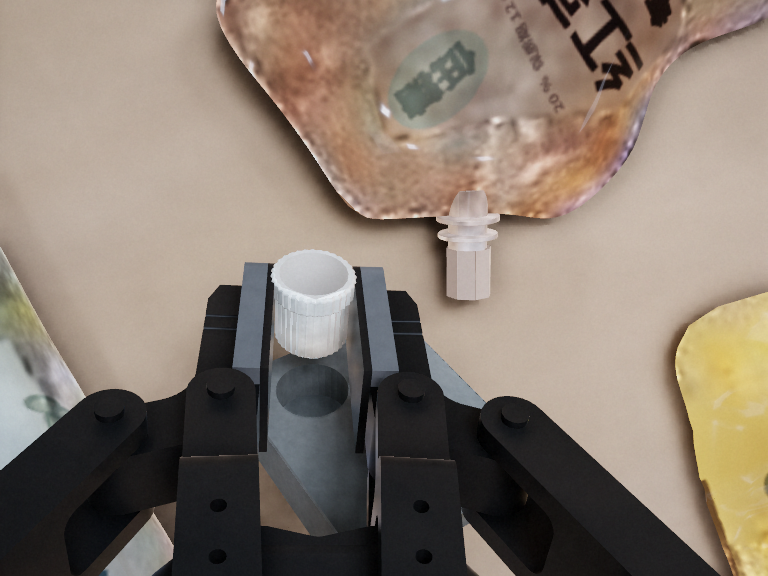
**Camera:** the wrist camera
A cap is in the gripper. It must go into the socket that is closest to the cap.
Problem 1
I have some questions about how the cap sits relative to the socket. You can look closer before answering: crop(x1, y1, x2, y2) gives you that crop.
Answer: crop(220, 240, 440, 460)
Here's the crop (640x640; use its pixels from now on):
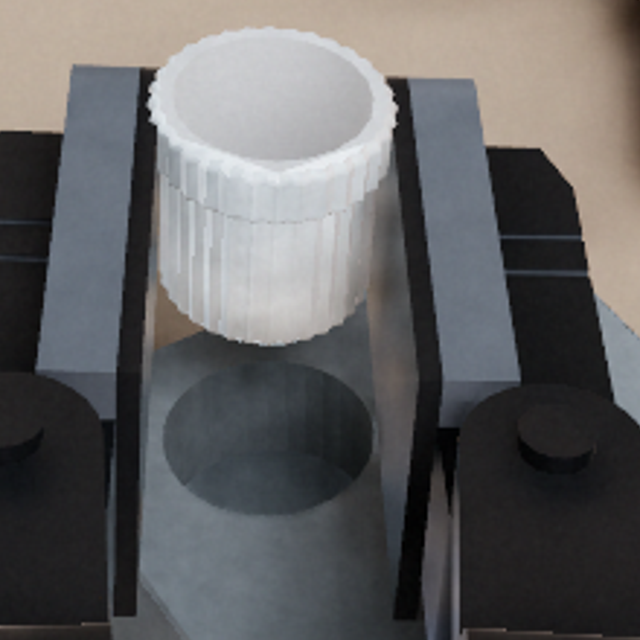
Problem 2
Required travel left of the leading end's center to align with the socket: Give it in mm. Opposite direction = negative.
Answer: 0.0
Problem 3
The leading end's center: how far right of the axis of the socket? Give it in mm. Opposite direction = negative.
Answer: 0.0
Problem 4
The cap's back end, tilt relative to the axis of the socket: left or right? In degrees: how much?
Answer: Right, 4°
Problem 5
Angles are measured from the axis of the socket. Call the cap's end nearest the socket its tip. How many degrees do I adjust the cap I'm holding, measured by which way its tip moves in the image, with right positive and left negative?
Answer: 4°
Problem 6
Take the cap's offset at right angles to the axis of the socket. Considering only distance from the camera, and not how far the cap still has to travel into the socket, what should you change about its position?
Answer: Move it farther from the camera
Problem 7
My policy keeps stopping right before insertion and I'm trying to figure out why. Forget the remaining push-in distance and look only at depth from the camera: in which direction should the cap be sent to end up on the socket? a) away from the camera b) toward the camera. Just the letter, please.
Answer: a
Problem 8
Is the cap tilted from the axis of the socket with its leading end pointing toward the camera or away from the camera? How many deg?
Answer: Toward, 1°
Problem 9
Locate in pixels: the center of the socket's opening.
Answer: [267, 436]
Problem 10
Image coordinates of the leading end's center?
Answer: [263, 281]
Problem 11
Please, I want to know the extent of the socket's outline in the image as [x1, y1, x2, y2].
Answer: [163, 361, 373, 515]
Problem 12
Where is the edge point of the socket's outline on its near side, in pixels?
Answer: [270, 516]
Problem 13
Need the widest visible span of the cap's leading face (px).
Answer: 209 px
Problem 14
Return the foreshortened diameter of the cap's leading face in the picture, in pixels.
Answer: 140 px
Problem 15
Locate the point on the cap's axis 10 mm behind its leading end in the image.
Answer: [269, 181]
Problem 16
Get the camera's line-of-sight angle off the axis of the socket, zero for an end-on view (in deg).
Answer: 44°
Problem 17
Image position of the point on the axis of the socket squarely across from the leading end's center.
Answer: [262, 266]
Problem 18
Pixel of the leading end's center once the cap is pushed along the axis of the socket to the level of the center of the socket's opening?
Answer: [268, 451]
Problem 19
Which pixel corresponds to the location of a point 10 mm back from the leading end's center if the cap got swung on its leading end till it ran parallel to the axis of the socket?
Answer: [260, 182]
